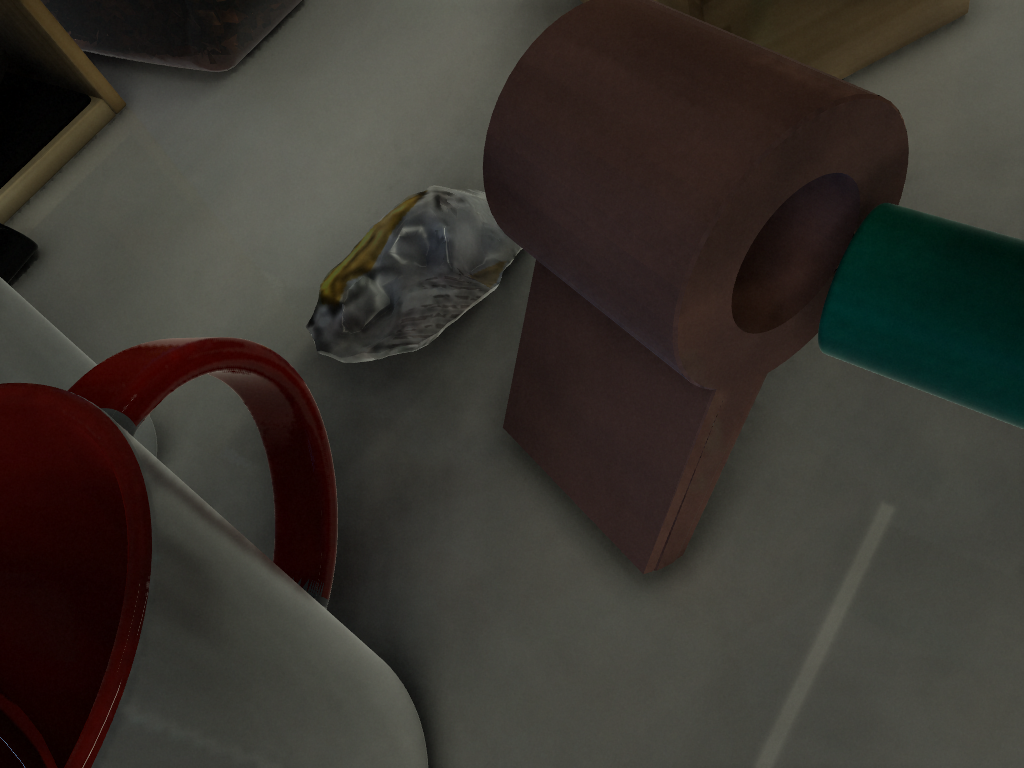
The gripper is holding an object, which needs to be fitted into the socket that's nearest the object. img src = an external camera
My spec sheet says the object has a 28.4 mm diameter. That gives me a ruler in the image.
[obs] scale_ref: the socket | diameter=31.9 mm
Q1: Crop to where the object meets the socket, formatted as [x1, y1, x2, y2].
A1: [554, 90, 1024, 560]
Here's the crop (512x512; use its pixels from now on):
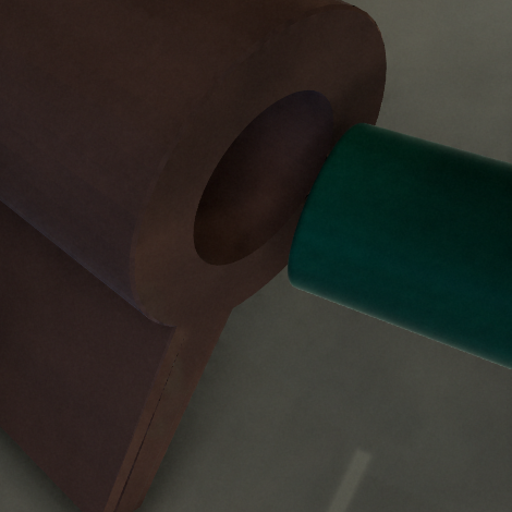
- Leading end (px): [324, 205]
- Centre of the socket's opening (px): [264, 182]
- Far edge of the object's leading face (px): [338, 218]
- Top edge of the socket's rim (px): [324, 95]
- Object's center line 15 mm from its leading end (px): [418, 236]
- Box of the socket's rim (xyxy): [193, 90, 333, 265]
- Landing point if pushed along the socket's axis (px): [289, 185]
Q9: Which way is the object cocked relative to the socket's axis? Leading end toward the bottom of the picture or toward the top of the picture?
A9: Down
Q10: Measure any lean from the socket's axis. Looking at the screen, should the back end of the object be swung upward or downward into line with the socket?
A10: downward
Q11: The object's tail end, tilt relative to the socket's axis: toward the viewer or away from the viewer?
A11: Away
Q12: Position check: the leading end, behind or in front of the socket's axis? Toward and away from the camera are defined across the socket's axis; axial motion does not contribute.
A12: Behind
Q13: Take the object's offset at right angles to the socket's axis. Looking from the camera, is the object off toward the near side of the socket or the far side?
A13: Far side
